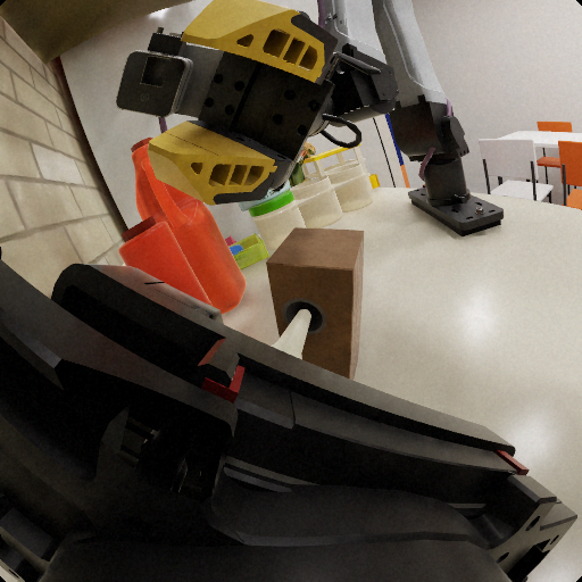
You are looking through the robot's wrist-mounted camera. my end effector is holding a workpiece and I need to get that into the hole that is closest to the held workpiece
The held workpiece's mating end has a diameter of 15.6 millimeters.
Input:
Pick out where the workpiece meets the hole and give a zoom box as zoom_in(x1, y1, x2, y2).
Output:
zoom_in(260, 260, 380, 380)
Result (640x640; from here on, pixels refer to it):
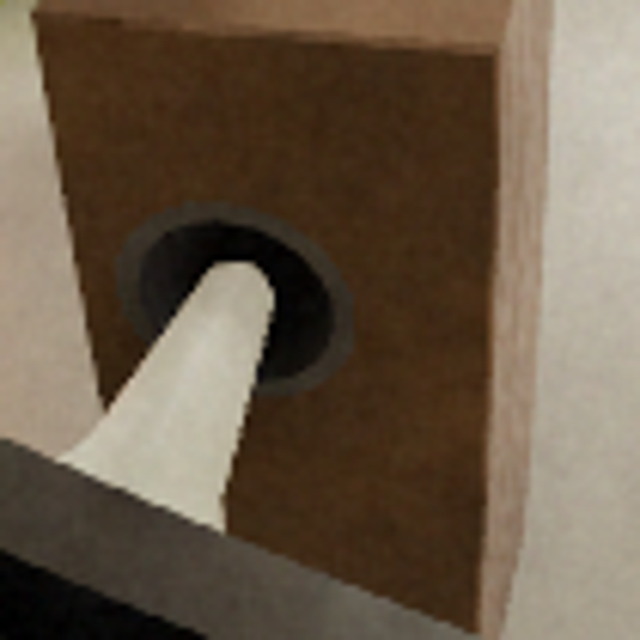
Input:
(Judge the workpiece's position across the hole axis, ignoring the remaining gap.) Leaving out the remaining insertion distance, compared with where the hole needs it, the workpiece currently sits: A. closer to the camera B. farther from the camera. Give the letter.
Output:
A
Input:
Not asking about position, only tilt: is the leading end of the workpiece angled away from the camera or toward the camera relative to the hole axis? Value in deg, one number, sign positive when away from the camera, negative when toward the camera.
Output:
-13
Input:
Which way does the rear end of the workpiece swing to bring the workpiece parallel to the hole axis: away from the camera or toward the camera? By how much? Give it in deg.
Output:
Toward, 13°
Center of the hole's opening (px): (234, 305)
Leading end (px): (247, 272)
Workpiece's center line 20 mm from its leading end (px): (162, 454)
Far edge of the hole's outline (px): (204, 369)
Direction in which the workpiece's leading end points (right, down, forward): [0.38, -0.70, 0.60]
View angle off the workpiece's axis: 55°
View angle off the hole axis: 43°
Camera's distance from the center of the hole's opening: 13.8 cm
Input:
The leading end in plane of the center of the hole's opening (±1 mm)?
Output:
Yes
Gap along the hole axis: 0.001 m
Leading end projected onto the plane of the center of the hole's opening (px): (249, 268)
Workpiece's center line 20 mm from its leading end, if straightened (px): (176, 425)
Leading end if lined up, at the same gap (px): (232, 309)
